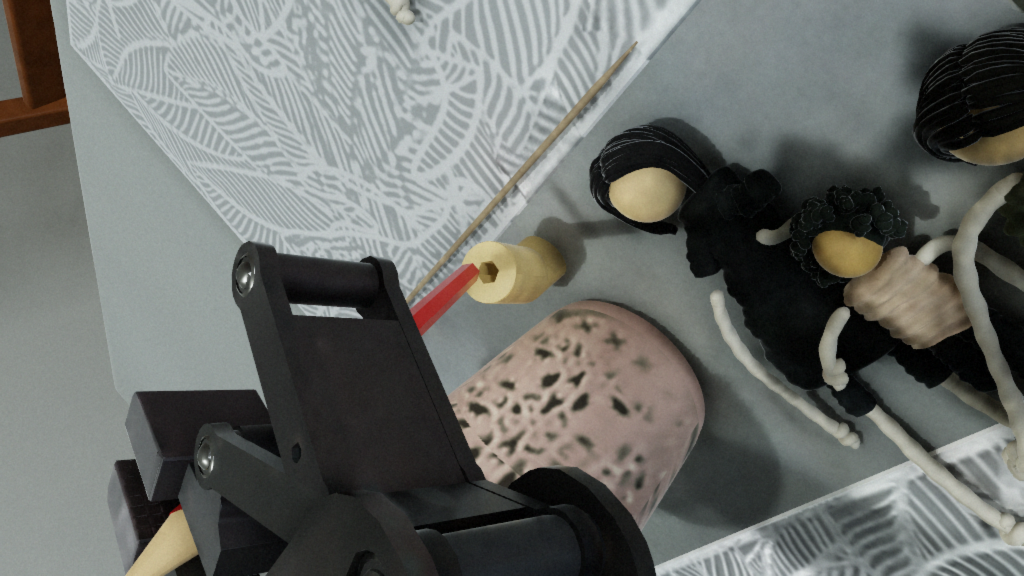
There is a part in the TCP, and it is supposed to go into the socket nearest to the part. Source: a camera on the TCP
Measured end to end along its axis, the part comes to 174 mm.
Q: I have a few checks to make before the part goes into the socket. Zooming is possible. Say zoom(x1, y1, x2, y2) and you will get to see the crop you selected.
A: zoom(380, 220, 510, 350)
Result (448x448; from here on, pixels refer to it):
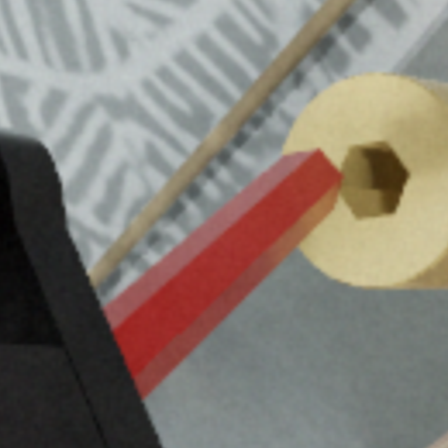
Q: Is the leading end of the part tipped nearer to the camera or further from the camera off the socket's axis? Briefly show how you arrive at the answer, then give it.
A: Leading end at (311, 180)
50 mm back along its center line: (157, 321)
If it were straight, that would be at (23, 155)
The difference has a component of 126.6 px nearer to the camera
At about 10.35 px/mm, that's 126.6 / 10.35 = 12.2 mm
Its rear end leans asin(12.2 / 50) = 14° that way, so its leading end points further from the camera
=> Further
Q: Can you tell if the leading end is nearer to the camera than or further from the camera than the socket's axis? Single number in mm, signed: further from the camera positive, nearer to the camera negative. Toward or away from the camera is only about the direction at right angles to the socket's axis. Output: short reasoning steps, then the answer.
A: Leading end at (311, 180), socket at (371, 180)
Gap along the axis ≈ 10.0 mm
Pushed straight in, it lands at (356, 184)
Its miss has a component of 15.1 px further from the camera
Scale that way ≈ 8.59 px/mm
Offset = 15.1 / 8.59 = 1.8 mm
=> 1.8
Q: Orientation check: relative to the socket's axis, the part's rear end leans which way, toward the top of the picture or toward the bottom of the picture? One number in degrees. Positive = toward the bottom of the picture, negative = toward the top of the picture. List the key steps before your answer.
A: Leading end at (311, 180)
50 mm back along its center line: (157, 321)
If it were straight, that would be at (23, 155)
The difference has a component of 152.2 px toward the bottom of the picture
At about 12.22 px/mm, that's 152.2 / 12.22 = 12.5 mm
Its rear end leans asin(12.5 / 50) = 14° that way, so its leading end points toward the top of the picture
=> 14
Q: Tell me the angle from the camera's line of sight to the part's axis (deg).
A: 20 degrees
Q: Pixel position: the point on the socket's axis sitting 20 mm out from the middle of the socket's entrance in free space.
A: (278, 171)
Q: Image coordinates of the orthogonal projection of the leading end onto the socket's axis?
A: (326, 176)
